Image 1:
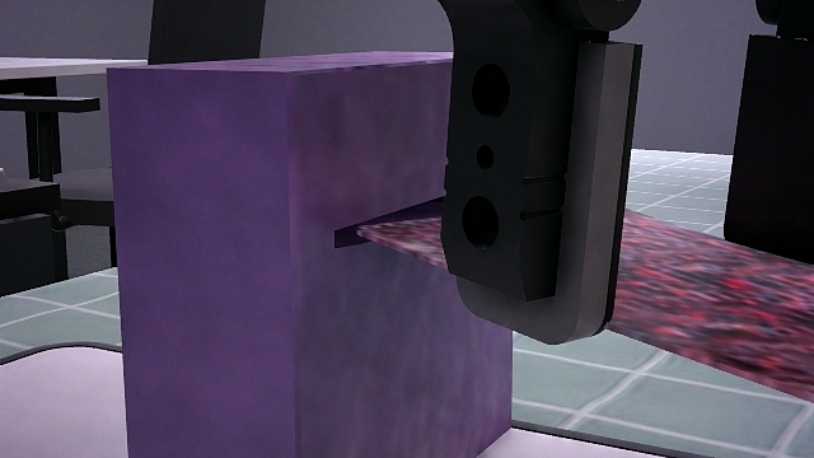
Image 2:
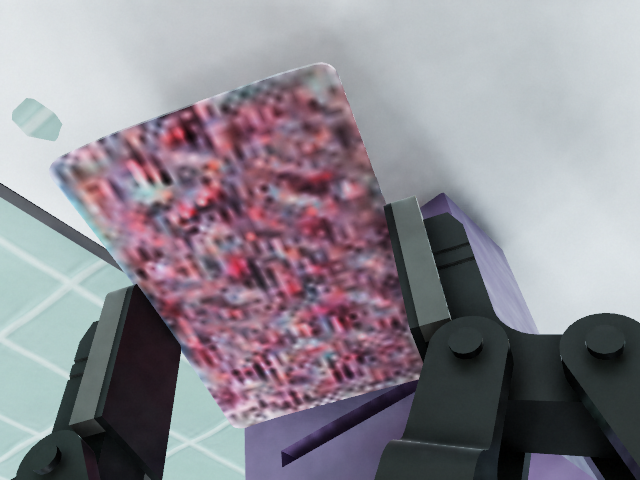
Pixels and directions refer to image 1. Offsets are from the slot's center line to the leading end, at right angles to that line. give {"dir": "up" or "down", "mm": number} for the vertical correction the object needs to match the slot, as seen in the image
{"dir": "down", "mm": 1.5}
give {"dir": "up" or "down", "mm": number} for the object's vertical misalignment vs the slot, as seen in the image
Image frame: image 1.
{"dir": "up", "mm": 1.5}
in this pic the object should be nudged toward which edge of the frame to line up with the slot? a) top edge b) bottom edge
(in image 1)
b
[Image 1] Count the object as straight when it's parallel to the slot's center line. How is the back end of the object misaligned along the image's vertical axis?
Tilted down
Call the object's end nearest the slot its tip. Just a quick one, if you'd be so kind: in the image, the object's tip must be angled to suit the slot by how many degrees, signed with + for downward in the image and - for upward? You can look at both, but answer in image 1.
+9.5°
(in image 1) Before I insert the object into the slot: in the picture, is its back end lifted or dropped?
Dropped
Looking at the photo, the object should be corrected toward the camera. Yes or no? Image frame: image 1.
No
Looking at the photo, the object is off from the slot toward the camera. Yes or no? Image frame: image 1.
Yes
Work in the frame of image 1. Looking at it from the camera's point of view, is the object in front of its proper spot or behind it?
front
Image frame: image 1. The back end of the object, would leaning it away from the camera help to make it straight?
Yes
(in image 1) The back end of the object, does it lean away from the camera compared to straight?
No
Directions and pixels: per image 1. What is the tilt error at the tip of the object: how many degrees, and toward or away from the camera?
20.9° away from the camera
